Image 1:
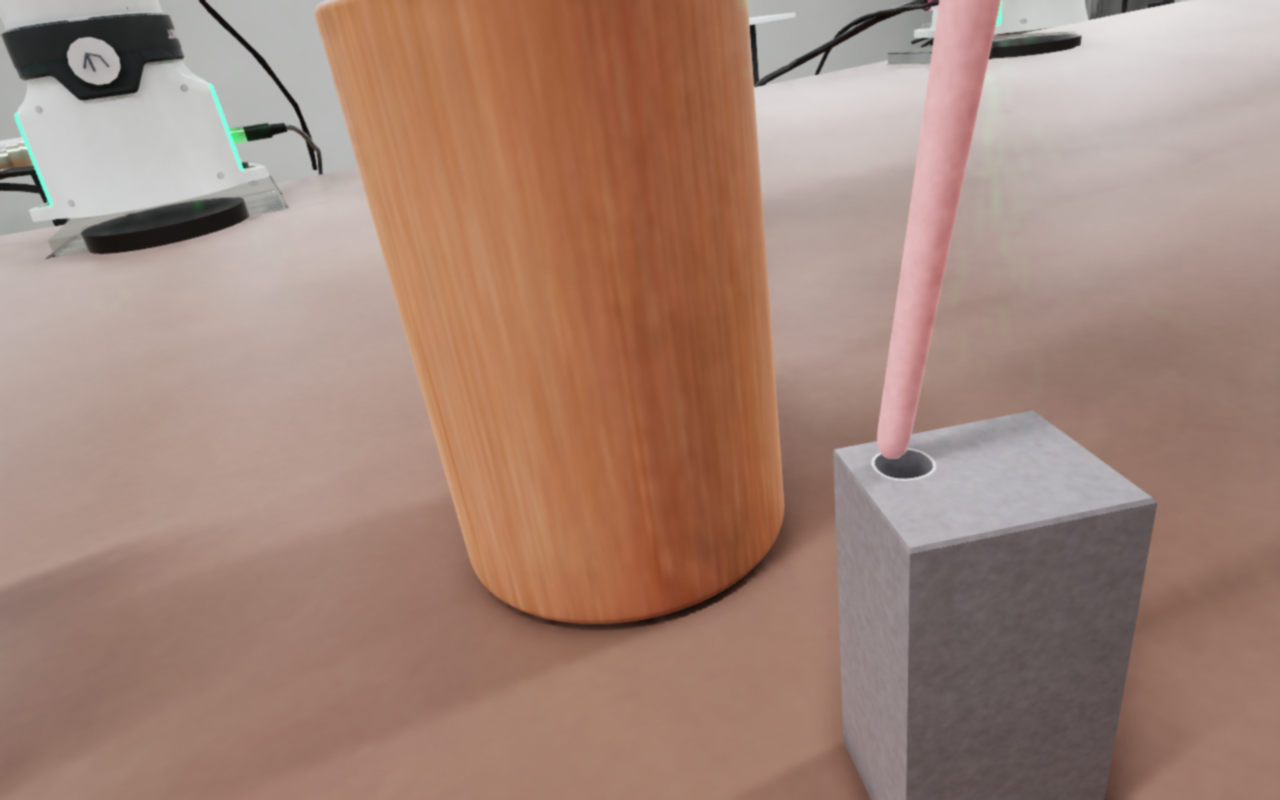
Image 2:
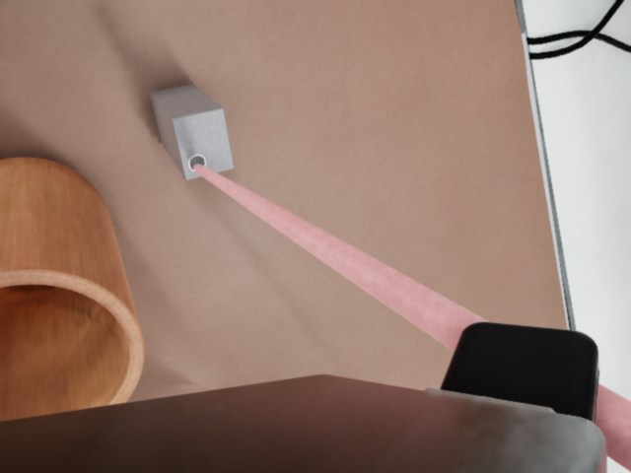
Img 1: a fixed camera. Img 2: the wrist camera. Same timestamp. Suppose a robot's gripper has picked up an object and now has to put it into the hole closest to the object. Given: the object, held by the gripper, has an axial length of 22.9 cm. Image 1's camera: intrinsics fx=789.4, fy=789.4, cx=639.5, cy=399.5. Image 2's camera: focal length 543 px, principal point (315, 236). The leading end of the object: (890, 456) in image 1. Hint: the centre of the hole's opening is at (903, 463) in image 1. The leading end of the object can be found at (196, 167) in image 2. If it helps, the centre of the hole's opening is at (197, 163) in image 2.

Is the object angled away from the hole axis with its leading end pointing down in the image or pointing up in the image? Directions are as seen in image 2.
Down
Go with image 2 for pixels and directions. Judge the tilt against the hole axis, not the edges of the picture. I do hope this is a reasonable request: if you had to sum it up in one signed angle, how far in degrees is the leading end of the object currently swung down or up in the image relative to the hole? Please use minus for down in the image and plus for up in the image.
-7°
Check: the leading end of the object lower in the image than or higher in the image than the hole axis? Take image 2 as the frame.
Lower
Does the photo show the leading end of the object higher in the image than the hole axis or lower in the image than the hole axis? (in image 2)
Lower
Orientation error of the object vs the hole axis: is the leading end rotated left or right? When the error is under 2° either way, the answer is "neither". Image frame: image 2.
Left
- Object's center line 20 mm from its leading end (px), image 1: (913, 320)
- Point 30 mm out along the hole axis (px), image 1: (905, 245)
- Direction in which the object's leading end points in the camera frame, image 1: [0.02, 0.86, 0.51]
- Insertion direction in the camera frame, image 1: [0.14, 0.89, 0.44]
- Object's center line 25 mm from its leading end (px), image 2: (213, 177)
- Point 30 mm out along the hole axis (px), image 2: (214, 184)
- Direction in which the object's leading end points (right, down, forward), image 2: [-0.48, -0.29, 0.83]
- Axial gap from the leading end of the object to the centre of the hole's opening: 1 mm
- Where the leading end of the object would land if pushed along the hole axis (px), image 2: (195, 166)
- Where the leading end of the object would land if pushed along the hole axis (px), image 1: (890, 462)
